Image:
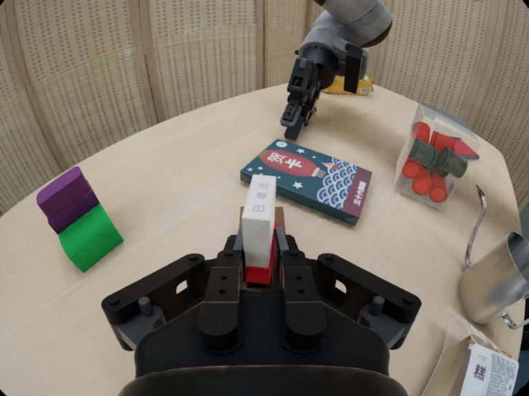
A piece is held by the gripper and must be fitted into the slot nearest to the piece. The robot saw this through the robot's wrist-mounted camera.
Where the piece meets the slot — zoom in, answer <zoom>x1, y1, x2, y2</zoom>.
<zoom>180, 160, 330, 310</zoom>
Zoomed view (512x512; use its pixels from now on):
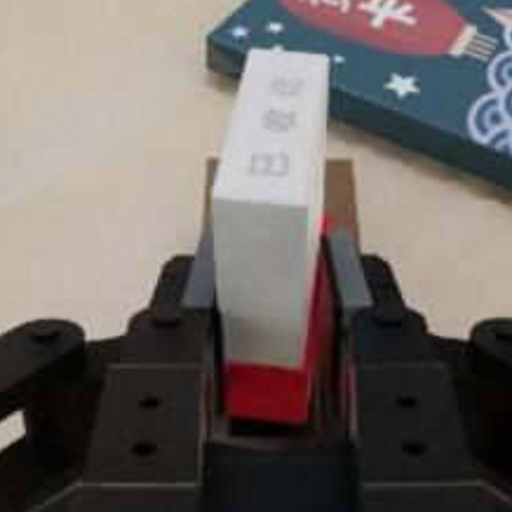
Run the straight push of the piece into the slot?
Not yet. Turn the piece 8.2 deg counterclockwise, as seen from its top. Then guide it straight in.
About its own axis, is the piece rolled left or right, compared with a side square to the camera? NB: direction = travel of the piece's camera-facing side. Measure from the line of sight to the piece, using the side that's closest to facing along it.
Left
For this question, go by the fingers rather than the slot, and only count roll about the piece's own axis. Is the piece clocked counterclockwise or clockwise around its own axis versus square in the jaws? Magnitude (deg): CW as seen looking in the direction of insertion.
Clockwise, 8.0 deg
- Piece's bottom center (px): [274, 340]
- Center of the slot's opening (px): [273, 354]
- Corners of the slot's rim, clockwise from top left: [232, 280], [314, 280], [320, 436], [227, 437]
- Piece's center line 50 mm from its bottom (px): [275, 185]
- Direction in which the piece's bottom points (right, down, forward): [-0.02, 0.72, 0.69]
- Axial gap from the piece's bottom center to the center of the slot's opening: 6 mm
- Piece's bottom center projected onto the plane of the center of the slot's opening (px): [274, 354]
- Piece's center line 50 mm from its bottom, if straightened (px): [276, 188]
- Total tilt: 0.7 deg
